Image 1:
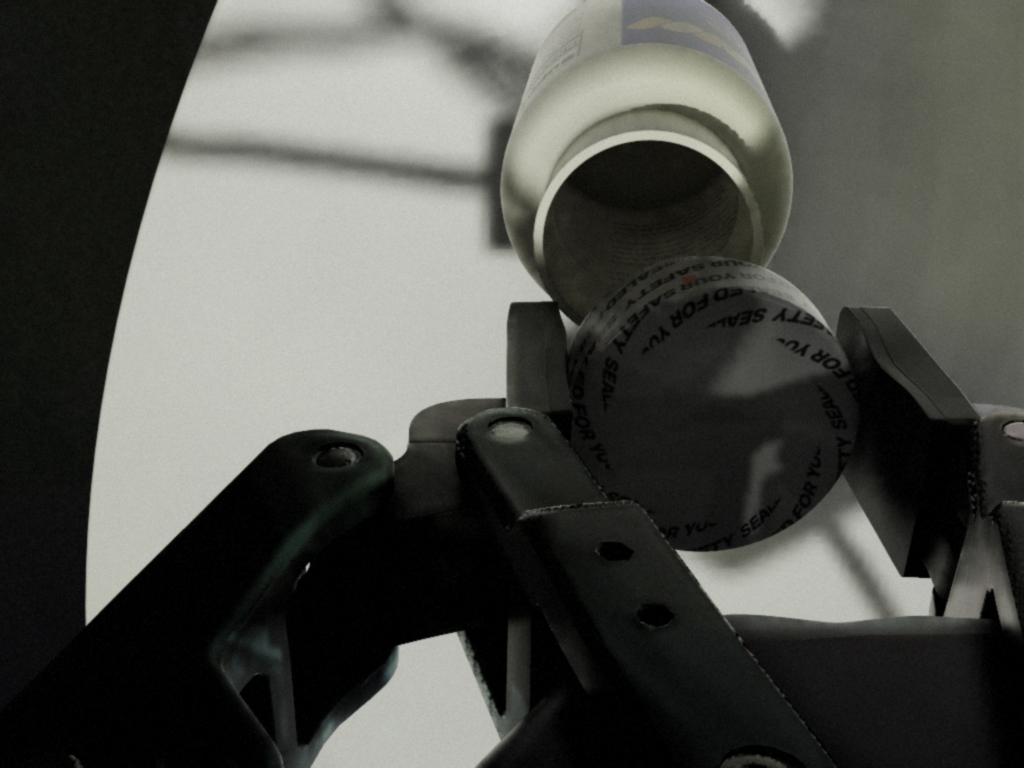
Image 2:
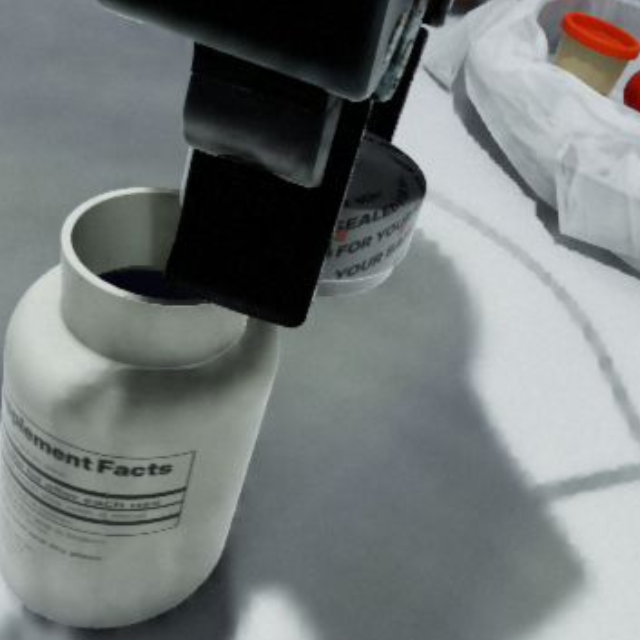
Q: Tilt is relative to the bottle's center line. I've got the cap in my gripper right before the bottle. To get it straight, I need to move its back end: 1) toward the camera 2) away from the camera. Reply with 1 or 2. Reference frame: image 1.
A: 2

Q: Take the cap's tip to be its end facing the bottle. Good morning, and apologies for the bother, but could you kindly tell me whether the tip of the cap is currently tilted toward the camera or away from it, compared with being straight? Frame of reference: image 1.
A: Away

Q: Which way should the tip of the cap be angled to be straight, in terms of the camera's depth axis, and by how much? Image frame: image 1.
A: Toward the camera, 2°

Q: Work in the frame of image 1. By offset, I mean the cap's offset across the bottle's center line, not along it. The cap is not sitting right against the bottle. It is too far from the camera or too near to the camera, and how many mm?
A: Too far from the camera, by 20 mm.

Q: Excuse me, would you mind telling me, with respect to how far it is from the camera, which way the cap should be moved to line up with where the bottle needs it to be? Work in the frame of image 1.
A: Nearer the camera

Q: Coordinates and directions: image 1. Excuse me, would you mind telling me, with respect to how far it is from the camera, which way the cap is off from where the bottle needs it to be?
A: Too far from the camera

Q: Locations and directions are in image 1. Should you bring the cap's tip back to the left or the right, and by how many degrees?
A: The right, 6°

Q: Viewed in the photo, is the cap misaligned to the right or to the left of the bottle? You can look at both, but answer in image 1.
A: Right

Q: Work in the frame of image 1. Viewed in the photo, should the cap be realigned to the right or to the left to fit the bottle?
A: Left

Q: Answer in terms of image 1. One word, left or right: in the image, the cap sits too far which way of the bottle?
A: right
